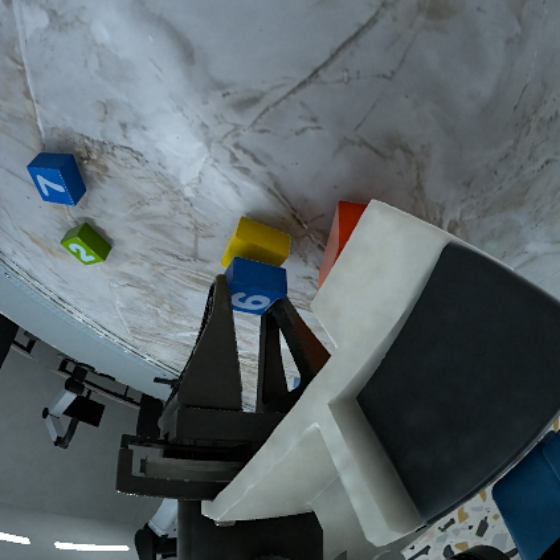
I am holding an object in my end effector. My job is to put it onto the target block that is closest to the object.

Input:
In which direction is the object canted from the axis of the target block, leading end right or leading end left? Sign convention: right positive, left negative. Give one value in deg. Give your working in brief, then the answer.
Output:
Leading end at (250, 275)
10 mm back along its center line: (250, 292)
If it were straight, that would be at (247, 292)
The difference has a component of 3.4 px right
At about 2.0 px/mm, that's 3.4 / 2.0 = 1.7 mm
Its rear end leans asin(1.7 / 10) = 10° that way, so its leading end points left
Final answer: -10

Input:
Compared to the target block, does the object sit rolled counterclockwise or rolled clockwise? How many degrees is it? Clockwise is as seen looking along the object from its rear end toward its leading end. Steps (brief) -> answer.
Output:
Across its leading end, its midline runs from (225, 269) to (274, 281)
Matched to the target block, that would run from (224, 270) to (275, 280)
So it's rolled about 2° clockwise
Final answer: 2° clockwise

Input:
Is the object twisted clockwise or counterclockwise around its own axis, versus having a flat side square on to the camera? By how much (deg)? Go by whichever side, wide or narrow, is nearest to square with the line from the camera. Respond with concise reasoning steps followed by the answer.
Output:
Across its leading end, its midline runs from (225, 269) to (274, 281)
Square to the camera, that would run from (223, 275) to (277, 276)
So it's rolled about 22° clockwise
Final answer: 22° clockwise

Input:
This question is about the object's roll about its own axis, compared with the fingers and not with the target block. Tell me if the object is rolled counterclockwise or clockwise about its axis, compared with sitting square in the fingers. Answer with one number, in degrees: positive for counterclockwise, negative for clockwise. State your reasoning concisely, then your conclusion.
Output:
Across its leading end, its midline runs from (225, 269) to (274, 281)
Square in the fingers, that would run from (225, 269) to (275, 281)
So it's rolled about 1° clockwise
Final answer: -1

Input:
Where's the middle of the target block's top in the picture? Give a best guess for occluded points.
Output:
(252, 262)

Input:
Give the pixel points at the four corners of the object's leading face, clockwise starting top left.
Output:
(234, 254), (287, 267), (264, 293), (217, 282)

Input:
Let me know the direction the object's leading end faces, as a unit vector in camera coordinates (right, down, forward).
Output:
[0.04, -0.80, 0.60]

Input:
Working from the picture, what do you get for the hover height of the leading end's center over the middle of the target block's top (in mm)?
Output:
6.4

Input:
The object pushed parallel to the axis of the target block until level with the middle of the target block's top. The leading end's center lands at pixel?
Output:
(253, 265)
